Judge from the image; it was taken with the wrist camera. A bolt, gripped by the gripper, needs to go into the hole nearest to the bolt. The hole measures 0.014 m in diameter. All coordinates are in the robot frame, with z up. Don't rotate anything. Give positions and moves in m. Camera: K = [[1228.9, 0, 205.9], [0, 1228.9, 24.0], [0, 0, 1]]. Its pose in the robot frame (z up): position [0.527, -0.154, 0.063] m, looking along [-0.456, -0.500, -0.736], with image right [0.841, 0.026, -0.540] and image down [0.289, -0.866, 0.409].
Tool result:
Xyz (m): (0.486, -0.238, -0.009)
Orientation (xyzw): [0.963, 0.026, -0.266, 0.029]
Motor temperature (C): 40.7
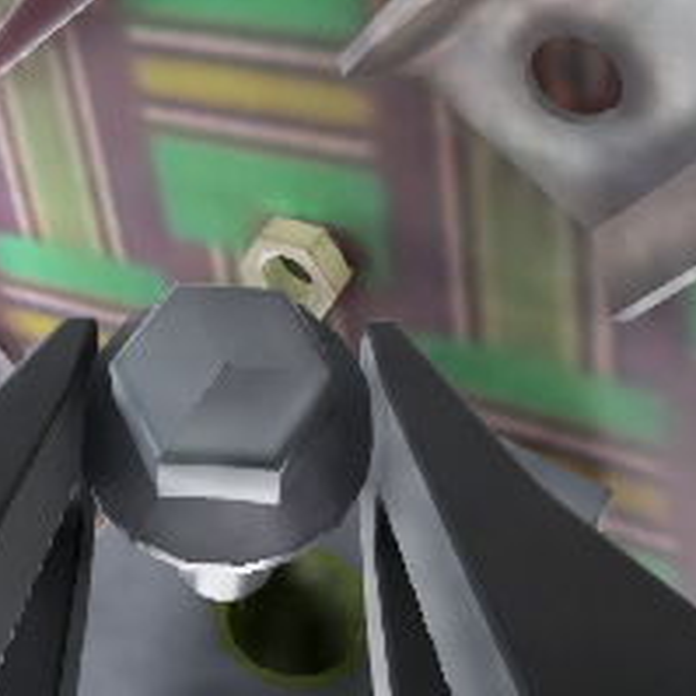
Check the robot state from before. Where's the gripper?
(0.486, -0.238, -0.009)

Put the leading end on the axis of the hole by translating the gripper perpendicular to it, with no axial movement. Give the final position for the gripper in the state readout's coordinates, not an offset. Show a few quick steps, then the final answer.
Now at (0.486, -0.238, -0.009)
Move by (0.006, 0.000, -0.004)
x: 0.486 + 0.006 = 0.492
y: -0.238 + 0.000 = -0.238
z: -0.009 - 0.004 = -0.013
Answer: (0.492, -0.238, -0.013)

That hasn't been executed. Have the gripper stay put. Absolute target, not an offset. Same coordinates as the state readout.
(0.486, -0.238, -0.009)
